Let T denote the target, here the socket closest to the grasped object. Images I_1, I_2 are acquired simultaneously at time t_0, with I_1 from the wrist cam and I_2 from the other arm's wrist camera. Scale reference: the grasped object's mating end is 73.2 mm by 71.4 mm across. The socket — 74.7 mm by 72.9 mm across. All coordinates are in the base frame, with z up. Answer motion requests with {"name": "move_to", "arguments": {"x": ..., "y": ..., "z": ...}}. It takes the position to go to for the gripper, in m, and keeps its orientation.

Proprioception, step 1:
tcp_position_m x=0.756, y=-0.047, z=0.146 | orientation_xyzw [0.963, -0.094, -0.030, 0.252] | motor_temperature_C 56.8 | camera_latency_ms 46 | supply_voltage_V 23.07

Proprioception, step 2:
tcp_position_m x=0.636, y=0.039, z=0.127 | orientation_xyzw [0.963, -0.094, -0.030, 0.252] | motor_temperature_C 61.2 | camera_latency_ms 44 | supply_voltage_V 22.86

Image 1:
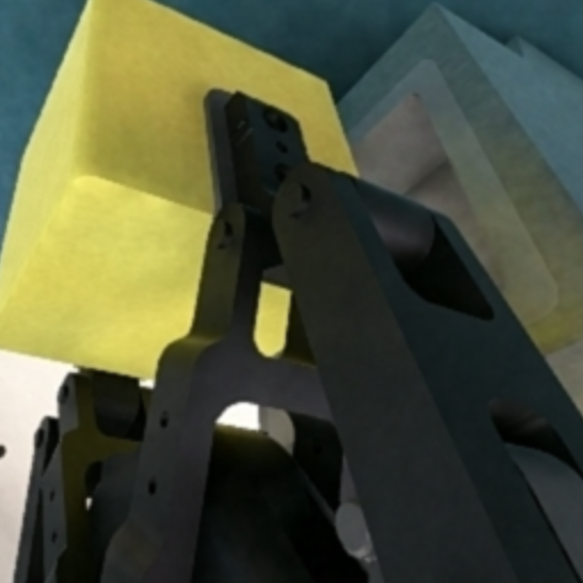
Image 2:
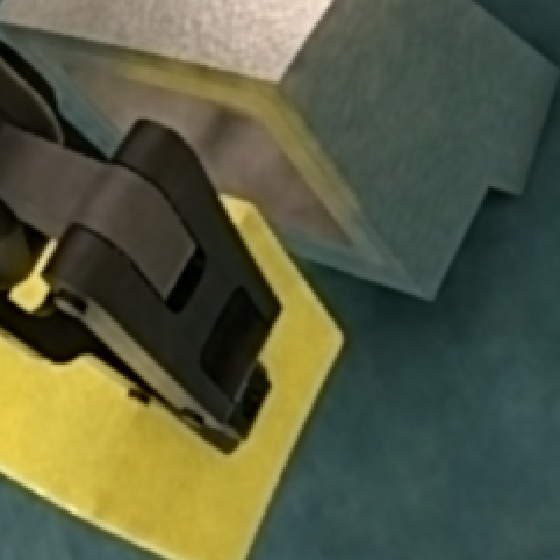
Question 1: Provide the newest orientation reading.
[0.963, -0.094, -0.030, 0.252]

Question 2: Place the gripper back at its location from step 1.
{"name": "move_to", "arguments": {"x": 0.756, "y": -0.047, "z": 0.146}}
